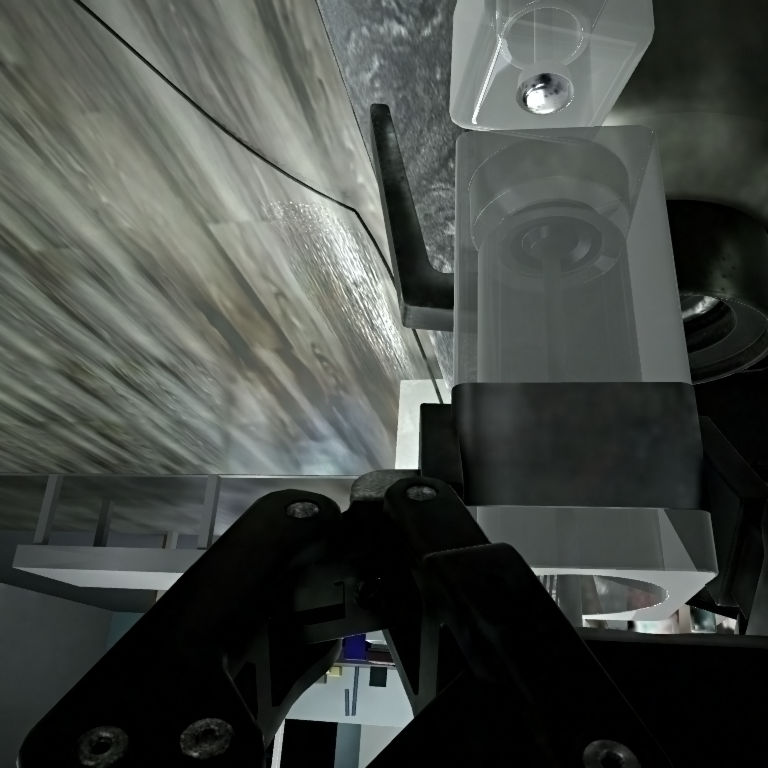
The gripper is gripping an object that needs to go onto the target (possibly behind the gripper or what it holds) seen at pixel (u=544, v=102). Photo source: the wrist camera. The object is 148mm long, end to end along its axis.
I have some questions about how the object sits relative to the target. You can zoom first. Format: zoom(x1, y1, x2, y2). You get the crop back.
zoom(330, 0, 730, 400)
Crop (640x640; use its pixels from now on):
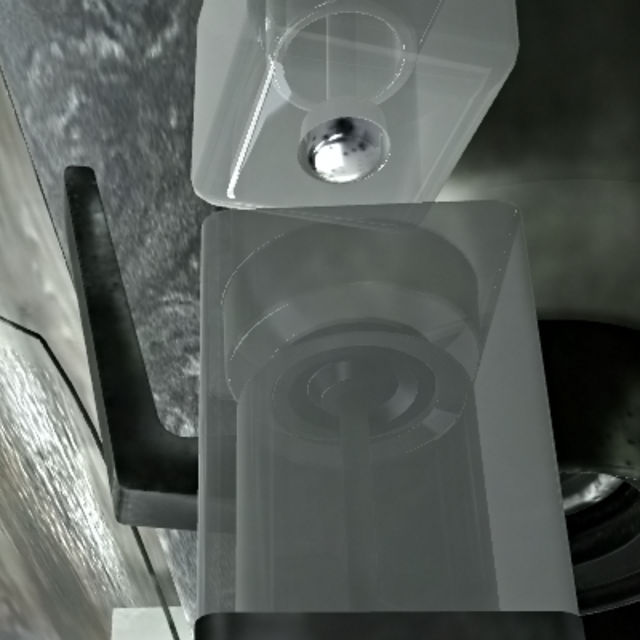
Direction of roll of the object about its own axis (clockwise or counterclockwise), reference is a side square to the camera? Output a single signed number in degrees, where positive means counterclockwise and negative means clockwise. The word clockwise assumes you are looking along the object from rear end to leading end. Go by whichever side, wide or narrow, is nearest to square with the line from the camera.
-7
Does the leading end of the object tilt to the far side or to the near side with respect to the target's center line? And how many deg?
4 degrees to the far side
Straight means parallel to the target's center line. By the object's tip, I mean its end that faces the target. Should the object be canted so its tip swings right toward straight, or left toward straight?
Right
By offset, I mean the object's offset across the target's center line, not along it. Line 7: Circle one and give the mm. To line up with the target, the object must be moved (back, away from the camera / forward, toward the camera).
Back, away from the camera, 4 mm
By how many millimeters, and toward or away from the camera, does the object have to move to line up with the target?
4 mm away from the camera.
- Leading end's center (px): (347, 307)
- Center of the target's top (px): (343, 164)
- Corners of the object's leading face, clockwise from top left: (200, 207), (525, 194), (470, 392), (206, 397)
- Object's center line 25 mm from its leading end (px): (354, 433)
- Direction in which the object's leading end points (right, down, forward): [0.05, -0.89, 0.45]
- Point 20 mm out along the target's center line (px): (345, 255)
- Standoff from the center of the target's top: 34 mm
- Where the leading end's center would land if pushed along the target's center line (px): (344, 146)
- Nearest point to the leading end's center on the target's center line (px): (346, 324)
